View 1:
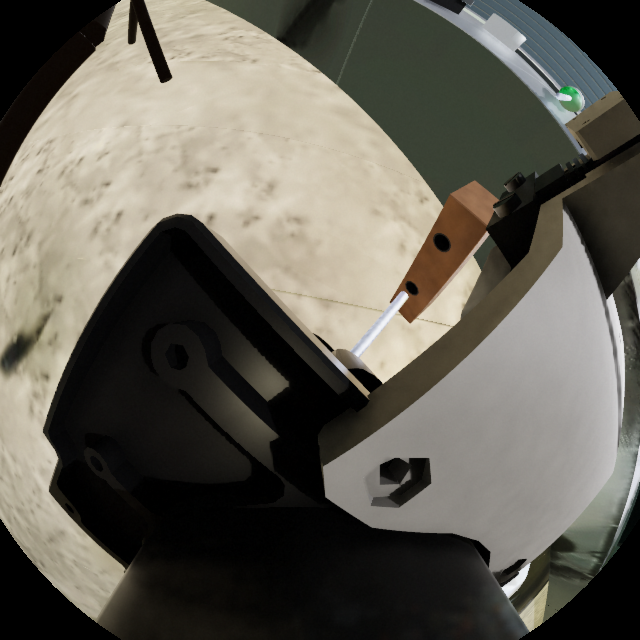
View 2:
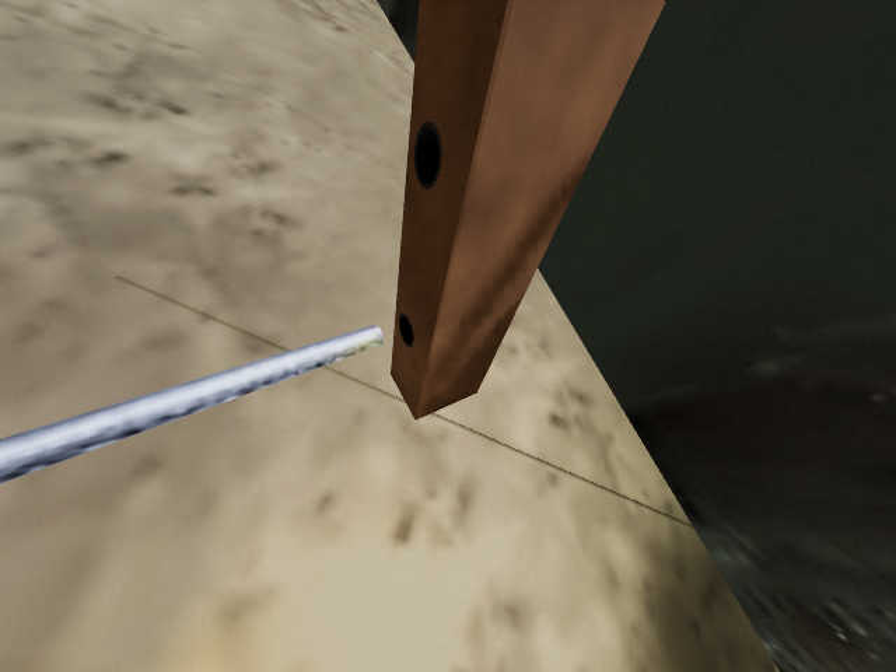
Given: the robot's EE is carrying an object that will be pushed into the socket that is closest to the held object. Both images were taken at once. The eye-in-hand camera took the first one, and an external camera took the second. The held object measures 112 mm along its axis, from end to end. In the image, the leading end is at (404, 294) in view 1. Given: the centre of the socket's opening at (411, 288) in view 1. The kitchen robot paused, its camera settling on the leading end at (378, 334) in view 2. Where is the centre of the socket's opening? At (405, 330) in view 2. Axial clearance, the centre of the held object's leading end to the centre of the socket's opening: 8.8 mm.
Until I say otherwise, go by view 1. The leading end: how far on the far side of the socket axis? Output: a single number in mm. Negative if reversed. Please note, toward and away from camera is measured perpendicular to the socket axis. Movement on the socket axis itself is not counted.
-1.5
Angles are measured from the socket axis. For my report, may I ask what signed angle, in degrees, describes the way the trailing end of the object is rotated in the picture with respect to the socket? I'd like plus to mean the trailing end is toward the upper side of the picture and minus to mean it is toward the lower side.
-8.6°
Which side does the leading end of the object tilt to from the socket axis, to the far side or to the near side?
far side
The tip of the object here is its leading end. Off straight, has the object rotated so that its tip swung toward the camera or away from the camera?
Away from the camera
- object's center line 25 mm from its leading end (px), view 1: (382, 321)
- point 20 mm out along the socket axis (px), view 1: (391, 305)
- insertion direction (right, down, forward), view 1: [0.77, -0.57, 0.29]
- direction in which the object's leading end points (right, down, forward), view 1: [0.66, -0.65, 0.38]
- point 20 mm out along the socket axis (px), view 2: (338, 347)
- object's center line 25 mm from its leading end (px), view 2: (281, 367)
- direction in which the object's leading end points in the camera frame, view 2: [0.73, -0.30, 0.61]
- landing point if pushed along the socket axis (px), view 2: (406, 327)
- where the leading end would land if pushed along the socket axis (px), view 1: (413, 287)
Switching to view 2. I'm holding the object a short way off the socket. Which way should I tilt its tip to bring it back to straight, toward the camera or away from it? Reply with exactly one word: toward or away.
toward
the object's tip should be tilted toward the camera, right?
yes
